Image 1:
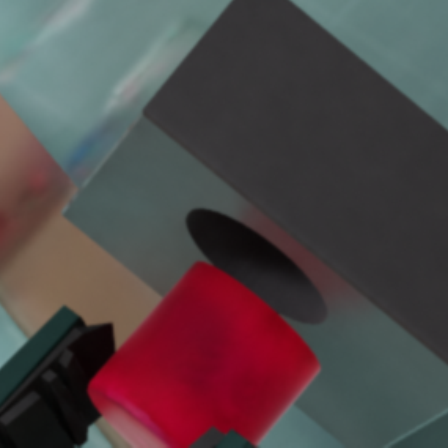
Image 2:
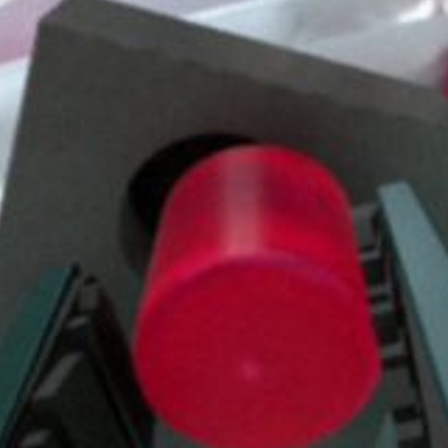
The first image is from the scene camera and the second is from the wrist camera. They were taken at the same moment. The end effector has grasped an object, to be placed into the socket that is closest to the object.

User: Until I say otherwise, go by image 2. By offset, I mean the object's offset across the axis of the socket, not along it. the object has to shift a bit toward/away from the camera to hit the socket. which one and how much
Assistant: away, 2 mm
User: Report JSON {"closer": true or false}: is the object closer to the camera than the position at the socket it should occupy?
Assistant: {"closer": true}
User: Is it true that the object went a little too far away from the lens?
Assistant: No
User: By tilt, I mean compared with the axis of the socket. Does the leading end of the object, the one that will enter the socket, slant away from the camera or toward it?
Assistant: toward
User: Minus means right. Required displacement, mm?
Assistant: 6 mm
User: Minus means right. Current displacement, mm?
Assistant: -6 mm
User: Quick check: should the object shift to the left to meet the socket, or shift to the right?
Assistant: It should shift to the left.
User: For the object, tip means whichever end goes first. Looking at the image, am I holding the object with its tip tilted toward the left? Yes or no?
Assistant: No
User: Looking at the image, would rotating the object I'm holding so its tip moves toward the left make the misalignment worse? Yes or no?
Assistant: No
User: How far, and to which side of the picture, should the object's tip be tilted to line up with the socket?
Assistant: 5° to the left
